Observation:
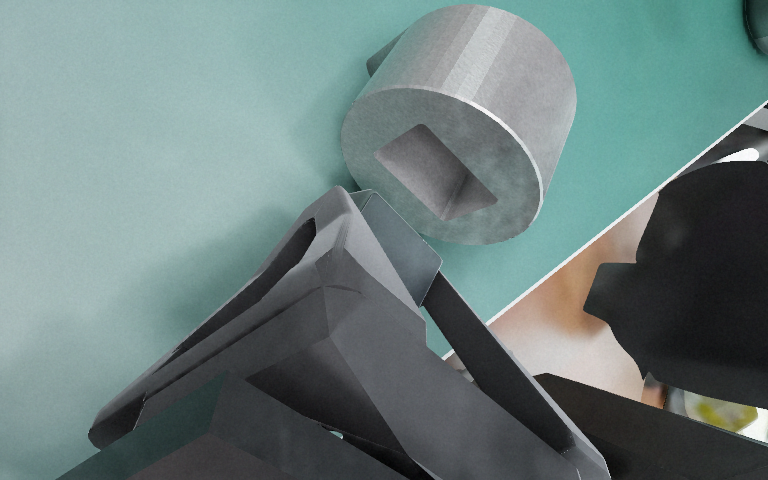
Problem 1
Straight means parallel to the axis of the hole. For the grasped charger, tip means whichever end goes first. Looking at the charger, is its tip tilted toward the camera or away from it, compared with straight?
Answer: toward
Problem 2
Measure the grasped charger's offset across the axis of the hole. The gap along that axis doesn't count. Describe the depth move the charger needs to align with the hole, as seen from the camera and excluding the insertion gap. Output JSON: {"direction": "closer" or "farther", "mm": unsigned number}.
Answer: {"direction": "closer", "mm": 8}
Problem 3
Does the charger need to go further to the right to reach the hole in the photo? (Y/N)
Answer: Y
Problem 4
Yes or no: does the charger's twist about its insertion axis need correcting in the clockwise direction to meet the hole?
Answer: No
